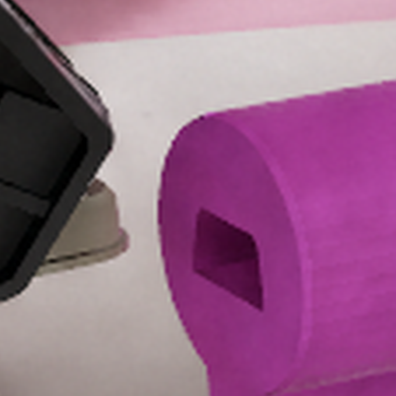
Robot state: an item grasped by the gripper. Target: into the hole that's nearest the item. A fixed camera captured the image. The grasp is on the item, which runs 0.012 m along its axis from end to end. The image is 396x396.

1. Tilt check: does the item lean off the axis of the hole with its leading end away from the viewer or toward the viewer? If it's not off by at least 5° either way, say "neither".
neither

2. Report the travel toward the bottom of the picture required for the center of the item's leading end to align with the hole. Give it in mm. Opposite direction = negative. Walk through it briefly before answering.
Leading end at [115, 203], hole at [227, 256]
Gap along the axis ≈ 6.2 mm
Pushed straight in, it lands at [198, 188]
Its miss has a component of 72.5 px toward the top of the picture
Scale that way ≈ 15.0 px/mm
Offset = 72.5 / 15.0 = 4.8 mm
Answer: 4.8

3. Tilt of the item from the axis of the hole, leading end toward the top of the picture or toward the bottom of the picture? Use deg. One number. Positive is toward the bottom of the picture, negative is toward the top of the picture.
-1

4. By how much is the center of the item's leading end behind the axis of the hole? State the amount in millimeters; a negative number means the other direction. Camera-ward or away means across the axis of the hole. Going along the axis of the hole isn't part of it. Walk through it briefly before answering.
Leading end at [115, 203], hole at [227, 256]
Gap along the axis ≈ 6.2 mm
Pushed straight in, it lands at [198, 188]
Its miss has a component of 14.8 px away from the viewer
Scale that way ≈ 7.1 px/mm
Offset = 14.8 / 7.1 = 2.1 mm
Answer: 2.1
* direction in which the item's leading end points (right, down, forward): [0.94, -0.19, 0.28]
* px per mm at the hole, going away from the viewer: 7.2
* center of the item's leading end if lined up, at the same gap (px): [143, 273]
